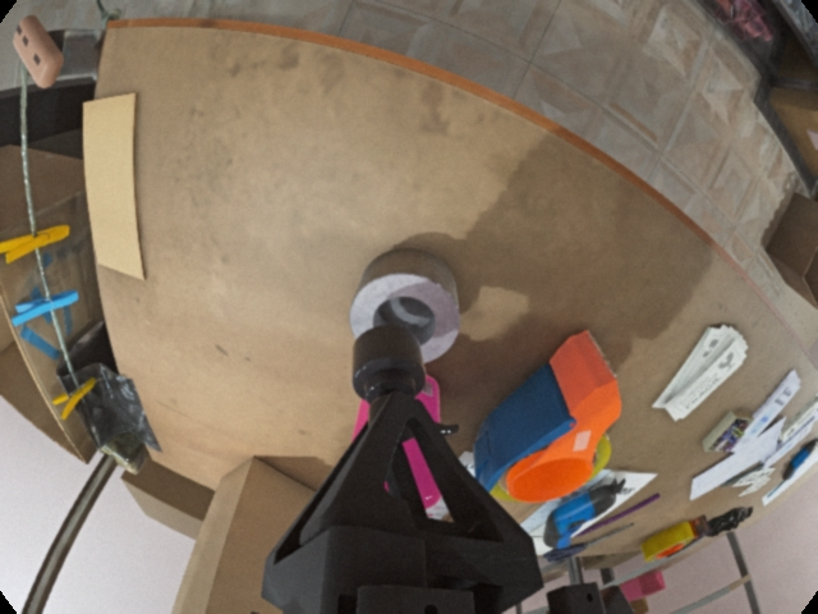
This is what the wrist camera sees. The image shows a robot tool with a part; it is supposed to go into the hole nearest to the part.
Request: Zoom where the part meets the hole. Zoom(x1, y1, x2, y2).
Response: zoom(290, 250, 460, 420)
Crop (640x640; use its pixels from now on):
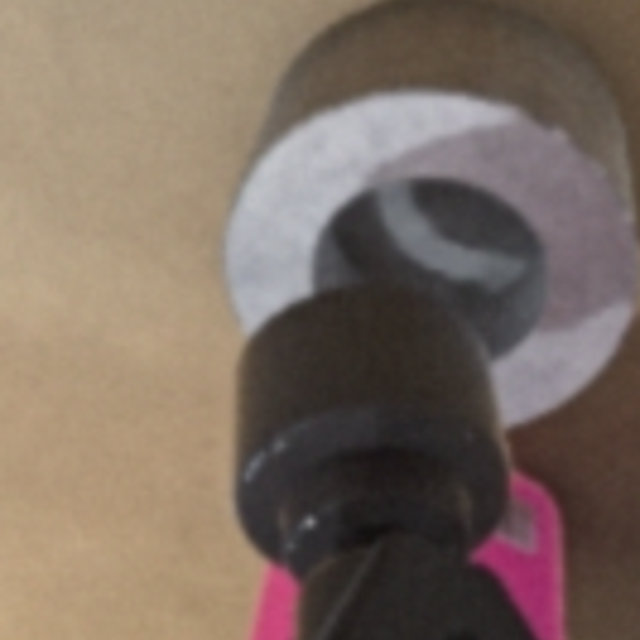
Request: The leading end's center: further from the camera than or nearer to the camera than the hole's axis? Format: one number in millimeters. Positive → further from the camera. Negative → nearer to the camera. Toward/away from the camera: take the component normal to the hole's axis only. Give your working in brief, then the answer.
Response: Leading end at x=362, y=385, hole at x=429, y=280
Gap along the axis ≈ 24.0 mm
Pushed straight in, it lands at x=379, y=285
Its miss has a component of 11.6 px further from the camera
Scale that way ≈ 5.42 px/mm
Offset = 11.6 / 5.42 = 2.1 mm
So: 2.1
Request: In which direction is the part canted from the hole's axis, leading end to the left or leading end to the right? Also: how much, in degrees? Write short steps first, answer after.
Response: Leading end at x=362, y=385
20 mm back along its center line: x=373, y=494
If it were straight, that would be at x=345, y=486
The difference has a component of 27.9 px to the right
At about 8.02 px/mm, that's 27.9 / 8.02 = 3.5 mm
Its back end leans asin(3.5 / 20) = 10° that way, so its leading end points to the left
So: left, 10°
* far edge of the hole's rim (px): x=414, y=373
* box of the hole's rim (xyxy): [310, 176, 549, 374]
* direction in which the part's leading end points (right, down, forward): [-0.11, -0.59, 0.80]
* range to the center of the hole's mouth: 19.4 cm
